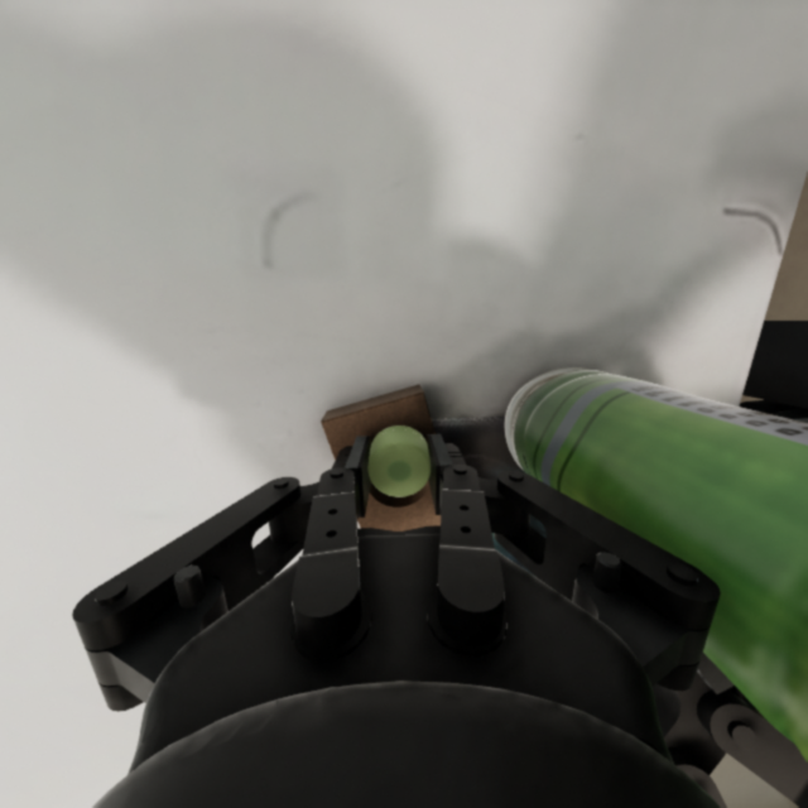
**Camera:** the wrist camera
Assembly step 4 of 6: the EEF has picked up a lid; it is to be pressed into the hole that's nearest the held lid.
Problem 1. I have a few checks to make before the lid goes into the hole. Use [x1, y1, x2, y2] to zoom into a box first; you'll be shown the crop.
[270, 330, 490, 550]
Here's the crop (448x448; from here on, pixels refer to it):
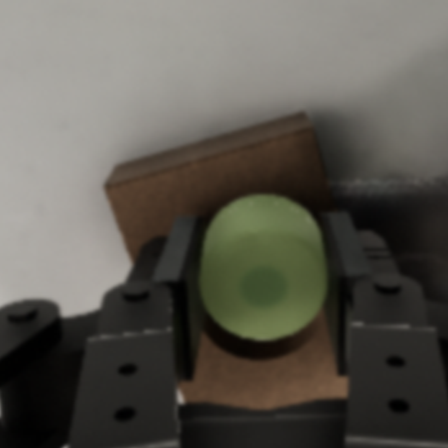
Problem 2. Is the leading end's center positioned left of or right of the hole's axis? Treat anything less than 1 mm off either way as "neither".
Right
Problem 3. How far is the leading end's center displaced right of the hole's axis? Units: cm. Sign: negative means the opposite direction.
0.21
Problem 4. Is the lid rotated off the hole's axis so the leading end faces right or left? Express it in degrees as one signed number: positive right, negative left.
3.7
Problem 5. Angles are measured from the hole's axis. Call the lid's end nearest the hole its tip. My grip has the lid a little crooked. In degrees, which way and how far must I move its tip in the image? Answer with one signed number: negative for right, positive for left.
3.7°
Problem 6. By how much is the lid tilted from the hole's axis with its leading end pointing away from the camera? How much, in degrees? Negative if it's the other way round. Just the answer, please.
-3.5
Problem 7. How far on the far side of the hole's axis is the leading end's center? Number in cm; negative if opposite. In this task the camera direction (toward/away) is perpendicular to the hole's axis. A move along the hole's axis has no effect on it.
-1.74
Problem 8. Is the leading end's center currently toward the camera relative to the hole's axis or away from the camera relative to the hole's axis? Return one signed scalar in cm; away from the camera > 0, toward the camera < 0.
-1.74
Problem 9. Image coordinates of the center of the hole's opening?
(262, 302)
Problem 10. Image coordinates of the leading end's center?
(263, 249)
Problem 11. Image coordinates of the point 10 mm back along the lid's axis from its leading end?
(263, 269)
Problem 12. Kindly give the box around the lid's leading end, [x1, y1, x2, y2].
[204, 195, 322, 300]
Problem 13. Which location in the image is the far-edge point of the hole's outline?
(269, 359)
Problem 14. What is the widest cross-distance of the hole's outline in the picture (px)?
132
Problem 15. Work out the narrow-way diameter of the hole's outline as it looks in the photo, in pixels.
118
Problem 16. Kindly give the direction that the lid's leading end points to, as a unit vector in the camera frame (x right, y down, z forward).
[-0.02, -0.32, 0.95]
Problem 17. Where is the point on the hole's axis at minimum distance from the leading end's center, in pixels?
(263, 313)
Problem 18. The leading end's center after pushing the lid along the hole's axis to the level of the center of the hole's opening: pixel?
(262, 240)
